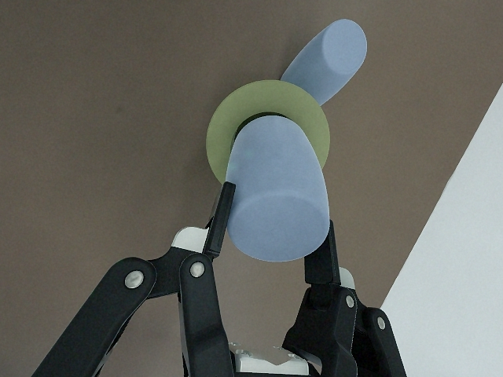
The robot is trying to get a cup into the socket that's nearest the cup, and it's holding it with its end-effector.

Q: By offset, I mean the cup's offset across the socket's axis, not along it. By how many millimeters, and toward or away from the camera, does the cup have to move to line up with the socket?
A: 2.4 mm toward the camera.
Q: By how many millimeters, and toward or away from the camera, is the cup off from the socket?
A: 2.4 mm away from the camera.
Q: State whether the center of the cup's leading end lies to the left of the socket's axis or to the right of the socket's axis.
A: Right
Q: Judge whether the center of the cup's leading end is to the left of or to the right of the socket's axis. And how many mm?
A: Right, 2.4 mm
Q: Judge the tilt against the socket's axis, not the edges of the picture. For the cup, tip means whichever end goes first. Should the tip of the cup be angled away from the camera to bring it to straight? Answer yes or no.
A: yes
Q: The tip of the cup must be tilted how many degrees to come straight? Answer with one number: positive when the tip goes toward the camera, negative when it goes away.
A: -5°
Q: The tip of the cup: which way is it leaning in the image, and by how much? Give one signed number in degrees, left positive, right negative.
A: -3°
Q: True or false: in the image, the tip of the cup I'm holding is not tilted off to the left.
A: True
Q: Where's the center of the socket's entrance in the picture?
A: (267, 152)
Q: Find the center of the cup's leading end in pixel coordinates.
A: (270, 155)
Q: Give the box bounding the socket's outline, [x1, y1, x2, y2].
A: [230, 111, 304, 184]
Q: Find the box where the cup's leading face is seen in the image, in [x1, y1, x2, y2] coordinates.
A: [233, 115, 308, 187]
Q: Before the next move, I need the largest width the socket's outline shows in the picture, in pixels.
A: 75 px
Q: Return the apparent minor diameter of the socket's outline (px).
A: 72 px
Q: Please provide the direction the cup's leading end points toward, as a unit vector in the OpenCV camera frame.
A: [0.06, -0.55, 0.84]
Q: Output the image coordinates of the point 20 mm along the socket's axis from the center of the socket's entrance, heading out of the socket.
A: (268, 157)
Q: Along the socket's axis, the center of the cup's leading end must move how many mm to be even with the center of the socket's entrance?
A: Can't tell exactly at this size: about 4 to 23 mm. A closer look would help.
